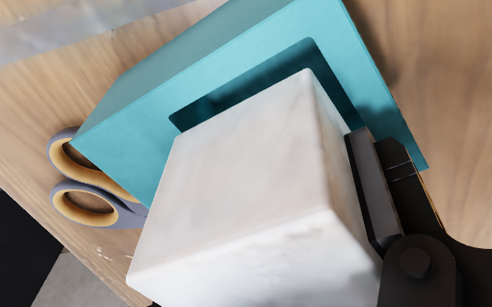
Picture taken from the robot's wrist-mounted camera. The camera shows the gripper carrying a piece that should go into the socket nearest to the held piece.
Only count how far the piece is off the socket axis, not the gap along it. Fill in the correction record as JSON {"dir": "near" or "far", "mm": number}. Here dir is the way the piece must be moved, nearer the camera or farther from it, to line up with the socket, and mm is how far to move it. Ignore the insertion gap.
{"dir": "near", "mm": 5.1}

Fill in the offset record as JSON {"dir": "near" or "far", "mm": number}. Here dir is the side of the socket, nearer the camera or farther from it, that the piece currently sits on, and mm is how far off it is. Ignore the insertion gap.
{"dir": "far", "mm": 5.1}
